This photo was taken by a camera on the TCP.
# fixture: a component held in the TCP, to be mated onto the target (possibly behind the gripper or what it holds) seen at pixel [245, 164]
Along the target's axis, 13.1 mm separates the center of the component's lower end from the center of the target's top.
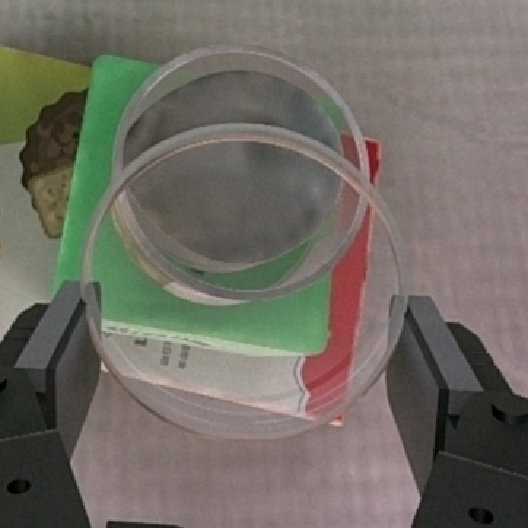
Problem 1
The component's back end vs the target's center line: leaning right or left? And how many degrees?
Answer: left, 10 degrees

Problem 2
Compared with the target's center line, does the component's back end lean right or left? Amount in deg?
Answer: left, 10 degrees

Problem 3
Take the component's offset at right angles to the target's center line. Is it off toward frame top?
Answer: No

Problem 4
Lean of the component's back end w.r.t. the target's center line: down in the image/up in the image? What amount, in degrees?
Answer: up, 17 degrees

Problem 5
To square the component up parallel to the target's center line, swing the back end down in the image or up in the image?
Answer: down

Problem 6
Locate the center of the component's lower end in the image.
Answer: (241, 272)

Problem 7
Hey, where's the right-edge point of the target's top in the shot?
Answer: (372, 169)

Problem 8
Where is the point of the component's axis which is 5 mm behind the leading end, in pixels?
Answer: (242, 262)

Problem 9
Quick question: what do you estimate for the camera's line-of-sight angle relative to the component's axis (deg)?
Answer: 23 degrees

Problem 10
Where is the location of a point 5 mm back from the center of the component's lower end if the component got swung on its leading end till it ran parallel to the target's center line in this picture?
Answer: (247, 269)

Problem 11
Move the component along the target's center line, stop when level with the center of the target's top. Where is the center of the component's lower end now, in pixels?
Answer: (228, 278)
